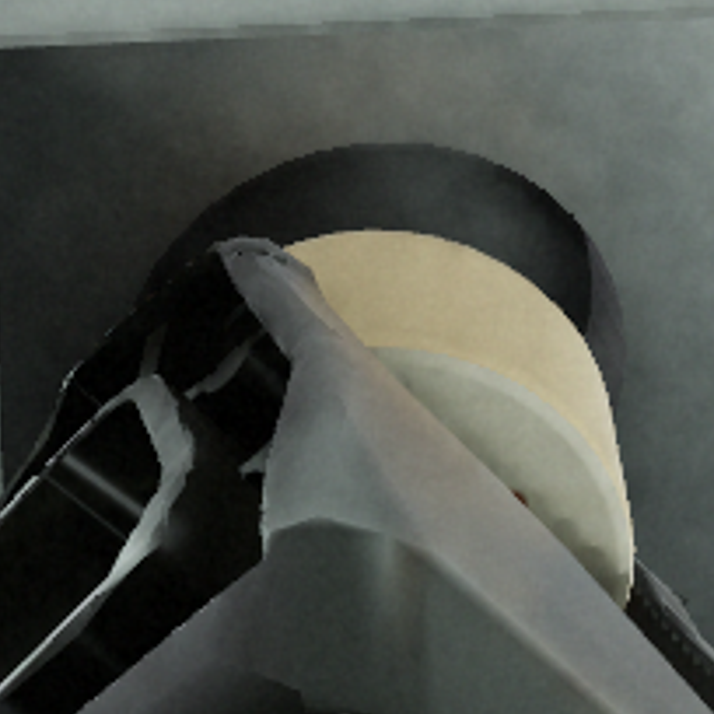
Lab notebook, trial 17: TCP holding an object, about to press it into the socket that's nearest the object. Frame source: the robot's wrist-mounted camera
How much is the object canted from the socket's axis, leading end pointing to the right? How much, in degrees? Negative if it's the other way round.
9
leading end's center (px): (379, 424)
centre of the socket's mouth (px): (373, 375)
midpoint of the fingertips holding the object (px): (369, 491)
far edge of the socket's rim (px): (436, 580)
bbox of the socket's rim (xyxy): [117, 141, 623, 593]
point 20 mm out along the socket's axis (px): (442, 595)
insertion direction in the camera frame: [-0.09, -0.32, 0.94]
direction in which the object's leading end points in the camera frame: [0.07, -0.33, 0.94]
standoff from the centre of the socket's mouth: 5.1 mm
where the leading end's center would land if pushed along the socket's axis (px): (364, 375)
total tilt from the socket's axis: 9°
